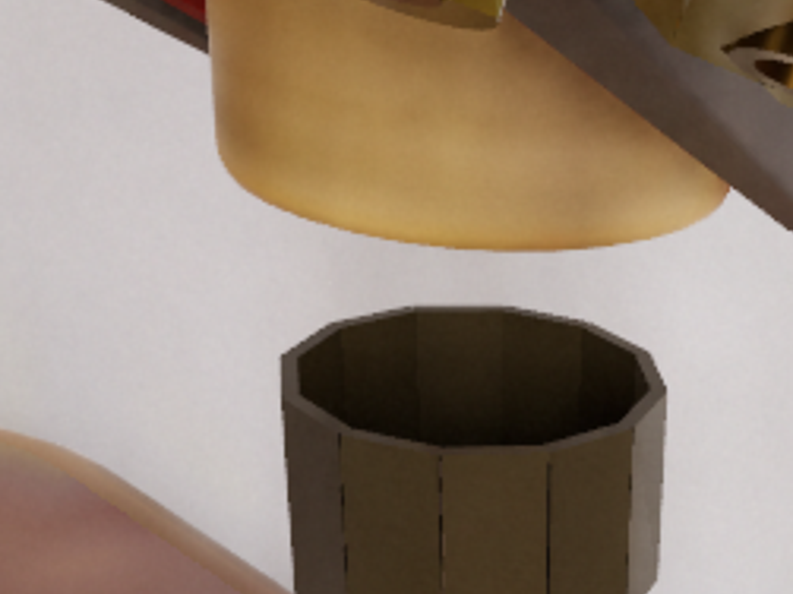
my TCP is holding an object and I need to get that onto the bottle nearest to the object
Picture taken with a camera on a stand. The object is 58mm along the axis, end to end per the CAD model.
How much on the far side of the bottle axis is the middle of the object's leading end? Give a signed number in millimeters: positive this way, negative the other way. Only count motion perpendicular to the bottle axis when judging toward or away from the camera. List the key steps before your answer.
Lower end at (482, 173), bottle at (474, 373)
Gap along the axis ≈ 18.8 mm
Pushed straight on, it lands at (483, 405)
Its miss has a component of 31.9 px closer to the camera
Scale that way ≈ 4.96 px/mm
Offset = 31.9 / 4.96 = 6.4 mm
So: -6.4
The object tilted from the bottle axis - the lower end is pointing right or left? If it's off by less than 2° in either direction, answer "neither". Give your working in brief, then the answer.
Lower end at (482, 173)
10 mm back along its center line: (483, 35)
If it were straight, that would be at (481, 35)
The difference has a component of 2.1 px right
At about 14.25 px/mm, that's 2.1 / 14.25 = 0.1 mm
Its upper end leans asin(0.1 / 10) = 1° that way, so its lower end points left
So: neither
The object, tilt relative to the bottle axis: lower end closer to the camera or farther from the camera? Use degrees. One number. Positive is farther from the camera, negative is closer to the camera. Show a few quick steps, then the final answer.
Lower end at (482, 173)
10 mm back along its center line: (483, 35)
If it were straight, that would be at (481, 35)
The difference has a component of 0.1 px farther from the camera
At about 3.36 px/mm, that's 0.1 / 3.36 = 0.0 mm
Its upper end leans asin(0.0 / 10) = 0° that way
So: 0
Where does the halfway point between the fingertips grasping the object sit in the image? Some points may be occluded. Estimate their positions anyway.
(578, 14)
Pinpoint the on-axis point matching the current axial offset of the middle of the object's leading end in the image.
(472, 147)
